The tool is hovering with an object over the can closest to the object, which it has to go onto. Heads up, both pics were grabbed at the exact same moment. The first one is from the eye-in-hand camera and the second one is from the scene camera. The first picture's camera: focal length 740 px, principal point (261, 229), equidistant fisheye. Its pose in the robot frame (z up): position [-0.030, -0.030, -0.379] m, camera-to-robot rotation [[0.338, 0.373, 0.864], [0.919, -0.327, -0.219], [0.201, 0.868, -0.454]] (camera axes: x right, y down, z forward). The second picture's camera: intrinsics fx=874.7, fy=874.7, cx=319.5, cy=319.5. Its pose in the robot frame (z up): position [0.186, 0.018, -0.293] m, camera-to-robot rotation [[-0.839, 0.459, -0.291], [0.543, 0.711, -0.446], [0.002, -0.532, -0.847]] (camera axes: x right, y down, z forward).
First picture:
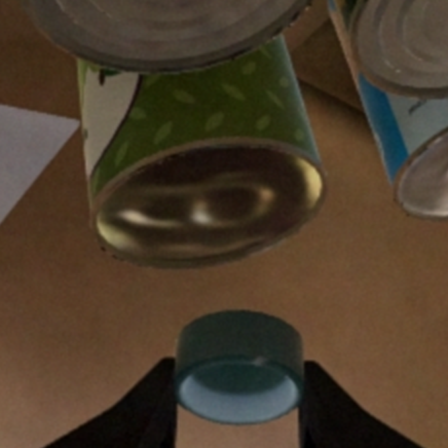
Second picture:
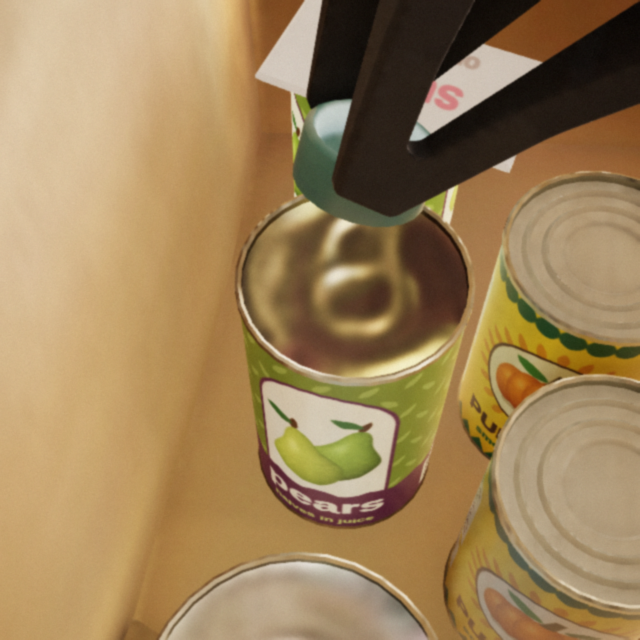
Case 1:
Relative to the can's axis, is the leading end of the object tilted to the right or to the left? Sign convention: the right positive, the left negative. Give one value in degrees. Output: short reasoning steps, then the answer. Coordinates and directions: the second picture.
Leading end at (359, 183)
10 mm back along its center line: (372, 142)
If it were straight, that would be at (361, 149)
The difference has a component of 10.9 px to the right
At about 5.12 px/mm, that's 10.9 / 5.12 = 2.1 mm
Its rear end leans asin(2.1 / 10) = 12° that way, so its leading end points to the left
So: -12
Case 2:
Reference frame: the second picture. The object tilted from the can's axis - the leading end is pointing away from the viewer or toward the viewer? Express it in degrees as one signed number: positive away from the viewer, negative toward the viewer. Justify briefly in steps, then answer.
Leading end at (359, 183)
10 mm back along its center line: (372, 142)
If it were straight, that would be at (361, 149)
The difference has a component of 10.1 px away from the viewer
At about 3.78 px/mm, that's 10.1 / 3.78 = 2.7 mm
Its rear end leans asin(2.7 / 10) = 16° that way, so its leading end points toward the viewer
So: -16
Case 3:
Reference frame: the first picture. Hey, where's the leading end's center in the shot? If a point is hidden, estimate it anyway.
(239, 349)
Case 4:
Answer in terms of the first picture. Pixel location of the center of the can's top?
(210, 208)
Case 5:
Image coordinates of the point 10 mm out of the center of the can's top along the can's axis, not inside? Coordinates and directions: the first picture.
(217, 245)
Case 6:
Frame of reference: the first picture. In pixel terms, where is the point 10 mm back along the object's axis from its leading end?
(238, 388)
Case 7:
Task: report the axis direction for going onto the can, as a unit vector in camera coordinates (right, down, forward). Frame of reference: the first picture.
[-0.20, -0.87, 0.45]
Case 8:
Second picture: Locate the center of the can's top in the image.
(354, 280)
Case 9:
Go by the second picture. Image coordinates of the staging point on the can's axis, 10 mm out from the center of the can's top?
(356, 255)
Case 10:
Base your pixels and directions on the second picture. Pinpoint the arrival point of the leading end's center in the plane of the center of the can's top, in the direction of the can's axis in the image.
(353, 282)
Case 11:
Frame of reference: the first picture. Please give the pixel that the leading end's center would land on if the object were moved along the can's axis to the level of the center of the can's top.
(211, 209)
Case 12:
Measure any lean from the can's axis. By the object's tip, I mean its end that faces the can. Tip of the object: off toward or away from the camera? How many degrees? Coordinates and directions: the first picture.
Away, 17°
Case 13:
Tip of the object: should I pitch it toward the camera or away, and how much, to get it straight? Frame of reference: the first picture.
Toward, 17°
